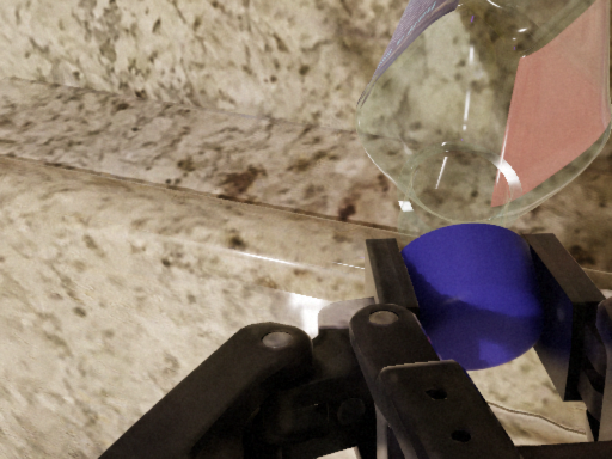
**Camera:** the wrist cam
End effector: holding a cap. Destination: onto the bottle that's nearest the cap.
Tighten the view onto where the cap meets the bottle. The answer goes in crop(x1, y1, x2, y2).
crop(312, 90, 612, 390)
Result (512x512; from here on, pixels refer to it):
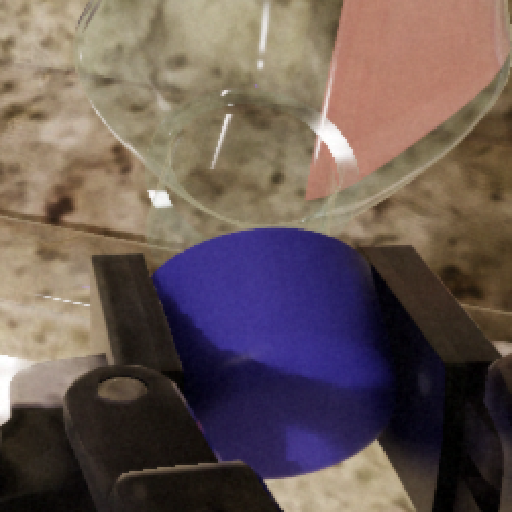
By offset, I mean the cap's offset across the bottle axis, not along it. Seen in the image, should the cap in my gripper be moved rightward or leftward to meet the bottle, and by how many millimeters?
Leftward, 4.4 mm
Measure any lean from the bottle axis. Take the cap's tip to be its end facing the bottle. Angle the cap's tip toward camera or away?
away
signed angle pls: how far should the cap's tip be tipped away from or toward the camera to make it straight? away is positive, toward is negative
+8°
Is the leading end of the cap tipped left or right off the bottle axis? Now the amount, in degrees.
Left, 19 deg
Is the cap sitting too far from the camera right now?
No
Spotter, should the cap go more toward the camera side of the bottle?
No
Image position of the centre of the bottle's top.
(234, 240)
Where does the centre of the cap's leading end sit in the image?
(253, 301)
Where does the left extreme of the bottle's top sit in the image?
(145, 220)
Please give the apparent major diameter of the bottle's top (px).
184 px
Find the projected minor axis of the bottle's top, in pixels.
136 px
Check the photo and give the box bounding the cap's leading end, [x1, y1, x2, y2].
[135, 225, 372, 367]
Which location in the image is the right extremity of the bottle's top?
(325, 261)
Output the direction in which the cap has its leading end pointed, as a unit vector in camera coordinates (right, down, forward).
[-0.02, -0.76, 0.64]
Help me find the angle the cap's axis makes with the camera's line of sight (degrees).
54 deg
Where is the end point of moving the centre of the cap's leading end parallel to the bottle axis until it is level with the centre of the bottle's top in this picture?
(267, 240)
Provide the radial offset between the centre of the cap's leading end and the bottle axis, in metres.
0.0046 m
